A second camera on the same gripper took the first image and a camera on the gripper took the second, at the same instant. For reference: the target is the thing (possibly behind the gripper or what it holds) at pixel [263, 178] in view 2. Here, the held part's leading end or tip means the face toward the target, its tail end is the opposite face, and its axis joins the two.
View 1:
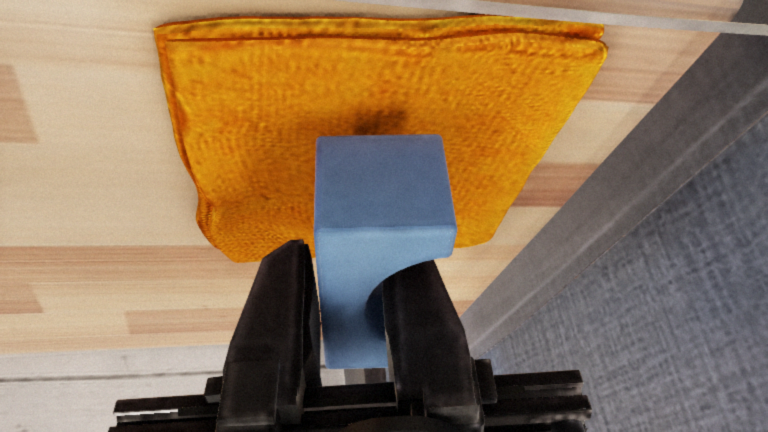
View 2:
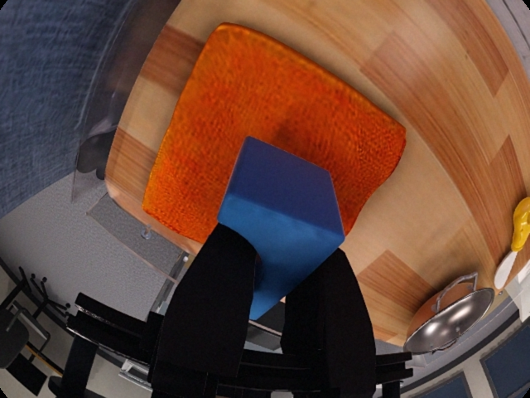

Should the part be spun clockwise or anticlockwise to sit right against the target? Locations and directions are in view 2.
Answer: clockwise
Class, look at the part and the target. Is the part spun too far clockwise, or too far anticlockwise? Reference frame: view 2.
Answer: anticlockwise
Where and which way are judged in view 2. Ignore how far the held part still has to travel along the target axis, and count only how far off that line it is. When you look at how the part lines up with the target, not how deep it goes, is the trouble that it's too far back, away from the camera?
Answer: Yes
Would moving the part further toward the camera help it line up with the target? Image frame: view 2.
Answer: Yes
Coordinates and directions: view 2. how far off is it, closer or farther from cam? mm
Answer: farther, 8.6 mm
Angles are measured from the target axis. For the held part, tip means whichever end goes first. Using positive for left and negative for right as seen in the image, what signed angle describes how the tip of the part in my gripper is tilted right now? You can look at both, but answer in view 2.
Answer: 3°
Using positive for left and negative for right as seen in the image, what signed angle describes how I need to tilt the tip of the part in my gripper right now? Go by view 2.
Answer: -3°
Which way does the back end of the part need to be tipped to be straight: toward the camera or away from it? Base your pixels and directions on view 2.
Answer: The back end needs to be tipped toward the camera.
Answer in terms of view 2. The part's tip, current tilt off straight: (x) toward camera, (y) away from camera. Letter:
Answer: x
